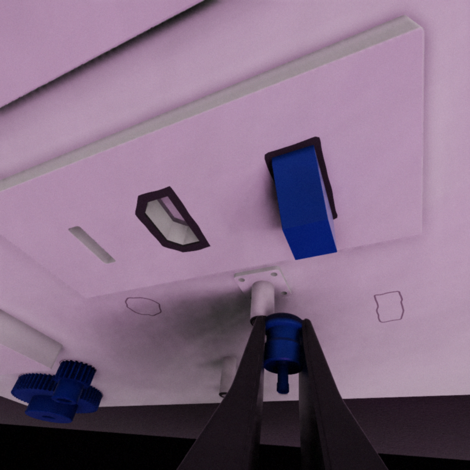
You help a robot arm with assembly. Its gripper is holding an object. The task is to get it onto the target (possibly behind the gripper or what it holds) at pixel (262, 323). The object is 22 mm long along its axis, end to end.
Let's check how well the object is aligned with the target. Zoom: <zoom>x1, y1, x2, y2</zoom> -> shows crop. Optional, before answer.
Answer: <zoom>210, 290, 340, 420</zoom>
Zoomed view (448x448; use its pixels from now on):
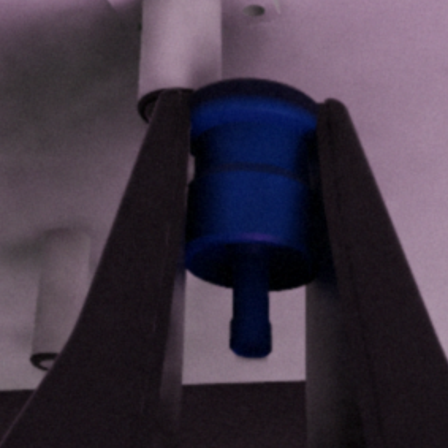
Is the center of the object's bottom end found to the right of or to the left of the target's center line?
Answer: Right
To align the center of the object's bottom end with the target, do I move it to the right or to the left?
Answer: Left
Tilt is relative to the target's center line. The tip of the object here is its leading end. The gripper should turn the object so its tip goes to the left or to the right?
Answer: So the tip goes to the left.
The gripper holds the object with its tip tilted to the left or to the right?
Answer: The tip is tilted to the right.
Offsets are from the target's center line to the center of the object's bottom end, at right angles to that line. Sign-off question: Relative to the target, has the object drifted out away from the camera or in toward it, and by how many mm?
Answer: In toward the camera, 1.9 mm
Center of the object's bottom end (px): [251, 111]
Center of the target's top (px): [179, 114]
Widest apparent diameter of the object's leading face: 143 px
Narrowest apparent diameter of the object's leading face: 69 px
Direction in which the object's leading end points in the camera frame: [0.11, -0.72, 0.68]
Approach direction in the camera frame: [0.08, -0.72, 0.69]
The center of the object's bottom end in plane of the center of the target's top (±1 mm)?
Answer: Yes
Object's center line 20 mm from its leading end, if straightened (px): [257, 331]
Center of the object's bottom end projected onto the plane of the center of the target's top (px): [251, 107]
